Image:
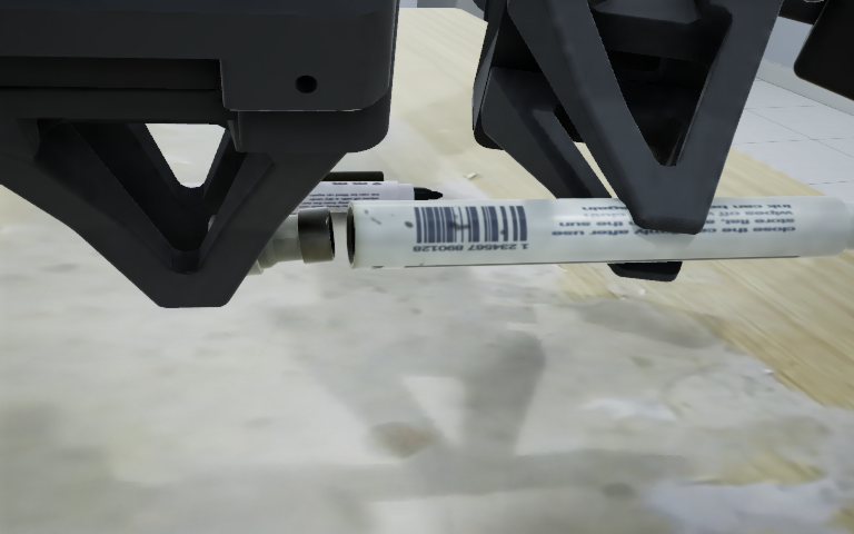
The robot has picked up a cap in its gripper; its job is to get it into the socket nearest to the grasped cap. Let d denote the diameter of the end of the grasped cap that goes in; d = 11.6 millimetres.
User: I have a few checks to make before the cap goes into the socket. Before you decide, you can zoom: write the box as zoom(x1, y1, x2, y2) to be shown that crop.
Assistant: zoom(250, 180, 390, 320)
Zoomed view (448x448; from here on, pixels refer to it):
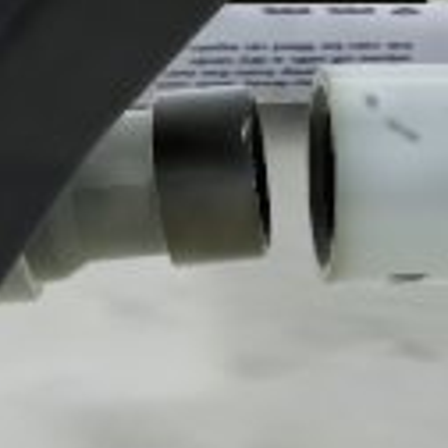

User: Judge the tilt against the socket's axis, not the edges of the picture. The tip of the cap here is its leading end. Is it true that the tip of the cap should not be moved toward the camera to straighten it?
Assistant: Yes

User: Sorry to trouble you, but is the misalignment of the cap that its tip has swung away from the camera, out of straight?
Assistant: No

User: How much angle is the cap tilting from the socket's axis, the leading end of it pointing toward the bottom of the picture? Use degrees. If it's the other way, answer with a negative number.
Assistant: -4.9

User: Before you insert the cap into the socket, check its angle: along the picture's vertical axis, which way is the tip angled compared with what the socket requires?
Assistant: Up

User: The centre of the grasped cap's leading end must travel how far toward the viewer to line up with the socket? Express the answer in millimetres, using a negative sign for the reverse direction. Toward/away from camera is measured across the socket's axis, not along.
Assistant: 0

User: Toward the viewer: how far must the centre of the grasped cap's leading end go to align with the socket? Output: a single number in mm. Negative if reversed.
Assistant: 0

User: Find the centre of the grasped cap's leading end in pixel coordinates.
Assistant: (260, 171)

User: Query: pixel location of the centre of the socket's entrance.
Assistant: (321, 176)

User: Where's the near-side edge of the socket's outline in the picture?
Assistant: (334, 176)

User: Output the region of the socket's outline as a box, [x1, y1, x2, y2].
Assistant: [308, 85, 334, 267]

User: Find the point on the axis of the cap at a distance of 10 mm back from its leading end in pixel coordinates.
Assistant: (108, 187)

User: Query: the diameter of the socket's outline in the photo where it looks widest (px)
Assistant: 183 px

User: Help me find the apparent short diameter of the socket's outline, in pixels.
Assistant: 25 px

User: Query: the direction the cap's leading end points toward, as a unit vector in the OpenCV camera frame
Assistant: [0.99, -0.10, 0.02]

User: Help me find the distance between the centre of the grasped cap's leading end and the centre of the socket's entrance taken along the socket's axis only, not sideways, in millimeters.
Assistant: 4 mm

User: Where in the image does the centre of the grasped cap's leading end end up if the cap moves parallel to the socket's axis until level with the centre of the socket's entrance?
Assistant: (321, 170)
